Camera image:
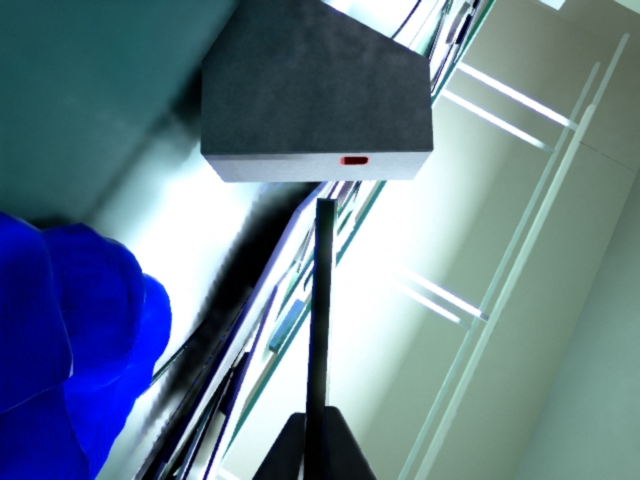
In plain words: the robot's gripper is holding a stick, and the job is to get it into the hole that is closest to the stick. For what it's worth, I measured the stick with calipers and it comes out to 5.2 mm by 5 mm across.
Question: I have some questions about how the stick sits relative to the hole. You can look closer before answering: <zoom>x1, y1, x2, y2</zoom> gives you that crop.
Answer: <zoom>160, 110, 420, 370</zoom>
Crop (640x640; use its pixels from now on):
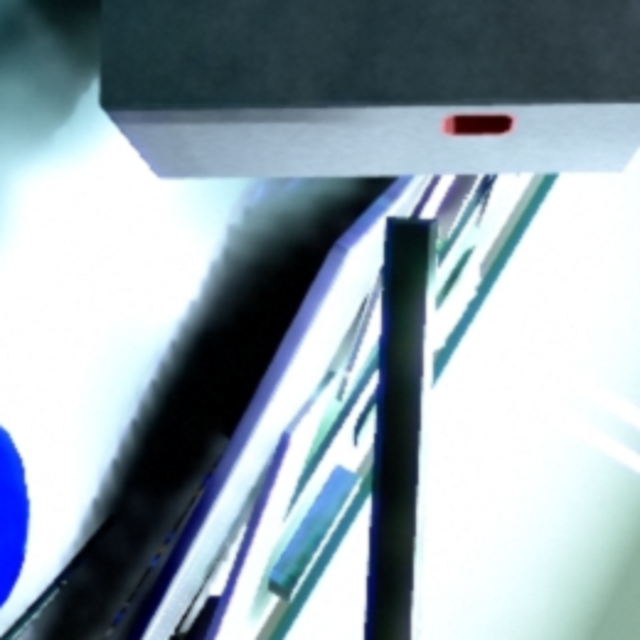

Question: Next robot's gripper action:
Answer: Tilt the stick's rear end 4° to the right, pivoting on its leading end. Move the stick 6.9 mm to the right and 4.3 mm further from the camera. Then guide it straight in.
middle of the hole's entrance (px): (478, 125)
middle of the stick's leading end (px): (412, 221)
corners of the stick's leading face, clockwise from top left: (385, 214), (438, 216), (438, 227), (387, 225)
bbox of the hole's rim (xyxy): [444, 114, 513, 134]
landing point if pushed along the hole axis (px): (411, 113)
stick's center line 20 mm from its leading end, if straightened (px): (415, 422)
